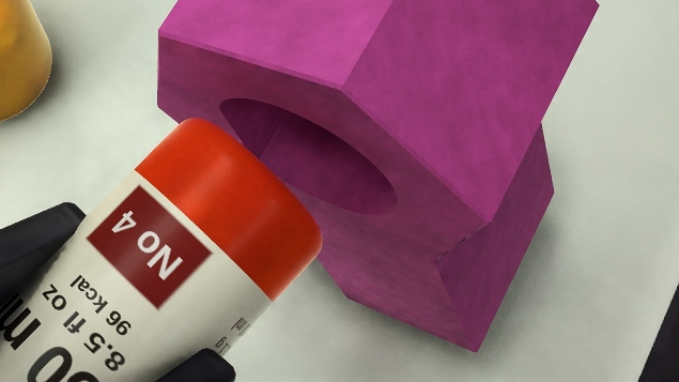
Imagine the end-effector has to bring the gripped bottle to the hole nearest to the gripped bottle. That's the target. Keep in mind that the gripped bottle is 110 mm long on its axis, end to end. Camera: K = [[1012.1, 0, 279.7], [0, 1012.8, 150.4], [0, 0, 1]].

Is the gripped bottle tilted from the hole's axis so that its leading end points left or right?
Right

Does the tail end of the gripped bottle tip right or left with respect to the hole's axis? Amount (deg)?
13 degrees left

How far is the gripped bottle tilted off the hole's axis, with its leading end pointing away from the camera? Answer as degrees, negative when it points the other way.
-9

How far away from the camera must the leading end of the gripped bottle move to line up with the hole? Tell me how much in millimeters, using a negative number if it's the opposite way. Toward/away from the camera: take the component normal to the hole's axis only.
9

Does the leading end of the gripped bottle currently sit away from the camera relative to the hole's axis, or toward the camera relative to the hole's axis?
Toward

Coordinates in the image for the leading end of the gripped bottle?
(262,174)

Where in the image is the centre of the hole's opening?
(305,159)

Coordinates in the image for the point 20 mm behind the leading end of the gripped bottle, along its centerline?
(181,259)

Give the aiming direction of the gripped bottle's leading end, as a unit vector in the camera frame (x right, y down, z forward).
[0.68, -0.72, 0.15]

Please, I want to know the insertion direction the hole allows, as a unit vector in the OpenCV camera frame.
[0.49, -0.82, 0.31]

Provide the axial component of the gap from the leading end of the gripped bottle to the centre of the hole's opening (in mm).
9

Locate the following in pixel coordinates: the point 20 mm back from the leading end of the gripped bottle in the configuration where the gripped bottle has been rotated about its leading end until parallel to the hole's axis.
(203,274)

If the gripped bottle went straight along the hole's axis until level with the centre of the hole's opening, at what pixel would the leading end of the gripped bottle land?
(288,130)

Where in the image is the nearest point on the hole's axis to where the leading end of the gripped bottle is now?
(281,201)

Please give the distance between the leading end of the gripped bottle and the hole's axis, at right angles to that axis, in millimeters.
10
